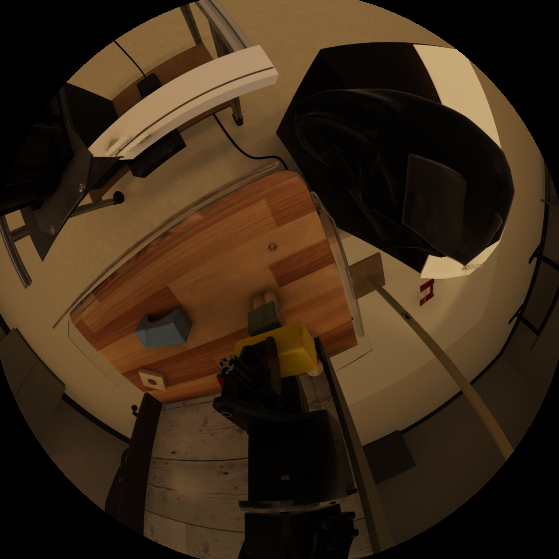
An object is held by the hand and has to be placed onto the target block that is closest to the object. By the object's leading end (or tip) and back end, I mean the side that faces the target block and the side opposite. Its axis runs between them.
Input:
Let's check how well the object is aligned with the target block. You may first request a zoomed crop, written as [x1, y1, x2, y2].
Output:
[220, 290, 330, 400]
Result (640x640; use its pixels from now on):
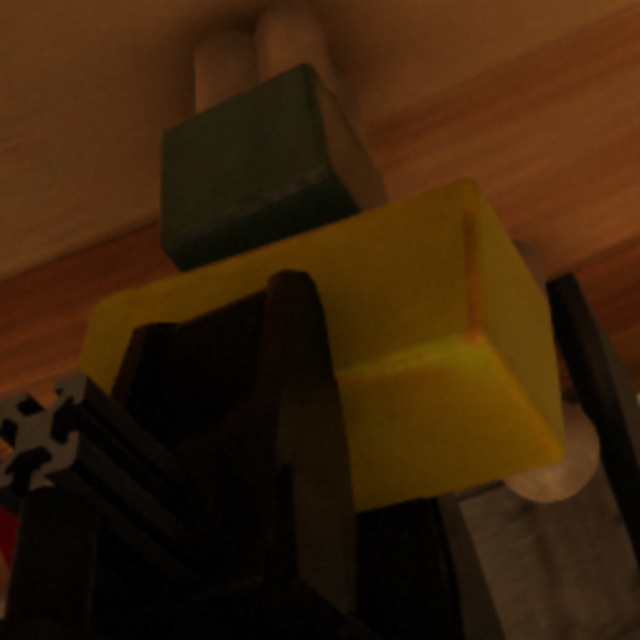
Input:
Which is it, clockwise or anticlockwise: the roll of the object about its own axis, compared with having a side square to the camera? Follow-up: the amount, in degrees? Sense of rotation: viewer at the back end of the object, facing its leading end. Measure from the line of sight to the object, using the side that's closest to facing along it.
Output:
31° anticlockwise
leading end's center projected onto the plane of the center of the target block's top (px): (312, 268)
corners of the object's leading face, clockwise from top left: (91, 296), (472, 167), (551, 302), (194, 407)
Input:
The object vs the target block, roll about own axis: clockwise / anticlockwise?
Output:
anticlockwise
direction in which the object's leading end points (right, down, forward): [0.04, -0.49, 0.87]
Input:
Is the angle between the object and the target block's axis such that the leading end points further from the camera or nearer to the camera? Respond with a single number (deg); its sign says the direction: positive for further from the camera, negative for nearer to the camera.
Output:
-2
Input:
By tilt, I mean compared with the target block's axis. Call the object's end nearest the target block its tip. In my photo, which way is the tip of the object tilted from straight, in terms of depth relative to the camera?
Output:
Toward the camera
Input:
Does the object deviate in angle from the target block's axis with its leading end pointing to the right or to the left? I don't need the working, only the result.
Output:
right
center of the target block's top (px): (288, 271)
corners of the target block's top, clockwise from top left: (154, 246), (331, 167), (415, 293), (251, 362)
